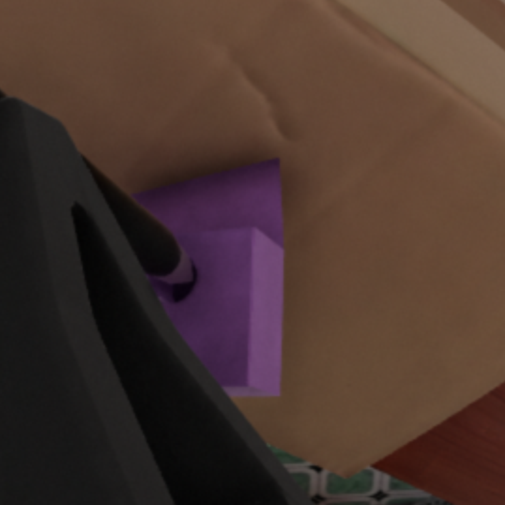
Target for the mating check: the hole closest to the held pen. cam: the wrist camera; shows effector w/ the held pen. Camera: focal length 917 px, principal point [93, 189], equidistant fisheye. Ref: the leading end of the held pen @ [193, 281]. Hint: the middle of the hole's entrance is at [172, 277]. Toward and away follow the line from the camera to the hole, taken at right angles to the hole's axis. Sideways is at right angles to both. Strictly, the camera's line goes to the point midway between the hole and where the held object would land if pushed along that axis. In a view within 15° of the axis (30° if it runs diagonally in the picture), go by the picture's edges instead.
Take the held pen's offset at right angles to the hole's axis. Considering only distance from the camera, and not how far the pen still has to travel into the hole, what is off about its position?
It is too close to the camera

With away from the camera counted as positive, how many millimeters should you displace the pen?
5 mm

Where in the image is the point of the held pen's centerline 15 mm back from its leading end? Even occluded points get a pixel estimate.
[161, 256]

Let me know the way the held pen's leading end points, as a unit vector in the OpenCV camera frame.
[0.48, 0.38, 0.79]

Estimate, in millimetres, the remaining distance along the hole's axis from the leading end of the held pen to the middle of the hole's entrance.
0 mm

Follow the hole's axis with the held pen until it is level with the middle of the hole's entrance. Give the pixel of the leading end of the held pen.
[193, 281]

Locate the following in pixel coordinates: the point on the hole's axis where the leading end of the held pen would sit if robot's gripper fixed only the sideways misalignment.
[171, 277]
